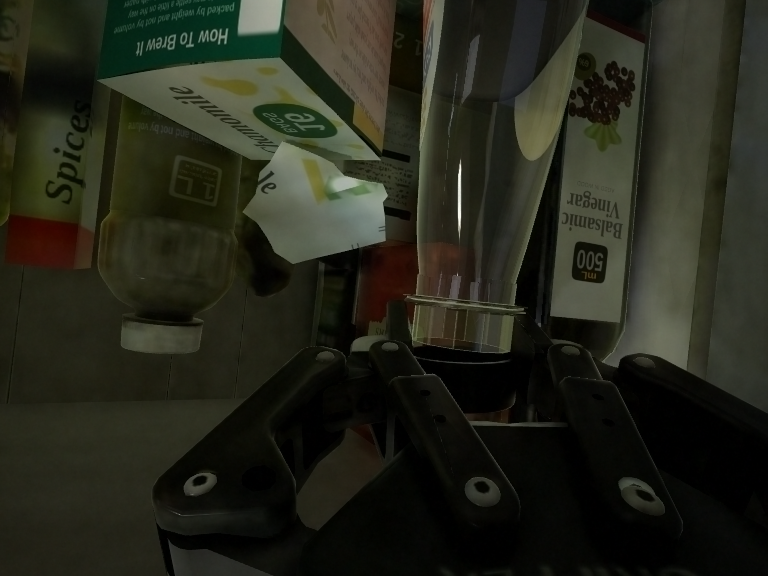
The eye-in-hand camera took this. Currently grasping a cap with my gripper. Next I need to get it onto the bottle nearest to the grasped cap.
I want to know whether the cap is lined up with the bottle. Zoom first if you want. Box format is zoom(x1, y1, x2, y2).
zoom(350, 250, 560, 460)
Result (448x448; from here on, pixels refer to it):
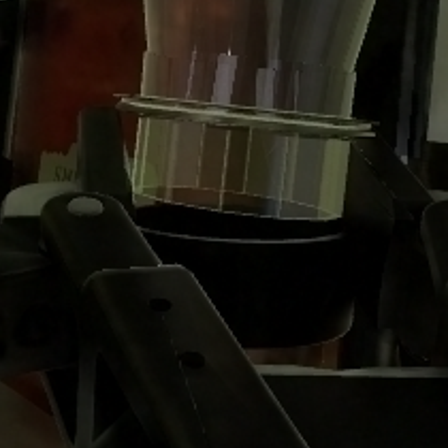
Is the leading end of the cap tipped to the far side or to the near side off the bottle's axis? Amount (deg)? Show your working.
Leading end at (231, 219)
10 mm back along its center line: (230, 279)
If it were straight, that would be at (225, 279)
The difference has a component of 0.4 px to the far side
At about 1.12 px/mm, that's 0.4 / 1.12 = 0.4 mm
Its back end leans asin(0.4 / 10) = 2° that way, so its leading end points to the near side
Answer: 2° to the near side
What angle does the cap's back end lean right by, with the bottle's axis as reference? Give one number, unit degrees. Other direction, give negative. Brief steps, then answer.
Leading end at (231, 219)
10 mm back along its center line: (230, 279)
If it were straight, that would be at (225, 279)
The difference has a component of 5.0 px right
At about 6.12 px/mm, that's 5.0 / 6.12 = 0.8 mm
Its back end leans asin(0.8 / 10) = 5° that way, so its leading end points left
Answer: +5
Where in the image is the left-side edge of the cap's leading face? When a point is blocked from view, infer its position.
(110, 212)
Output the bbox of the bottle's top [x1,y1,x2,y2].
[131, 185, 338, 220]
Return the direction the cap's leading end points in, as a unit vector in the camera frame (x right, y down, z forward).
[0.03, -1.00, -0.01]
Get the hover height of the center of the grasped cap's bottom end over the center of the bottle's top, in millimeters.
3.0
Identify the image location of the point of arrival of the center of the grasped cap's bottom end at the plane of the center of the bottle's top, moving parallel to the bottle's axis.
(233, 201)
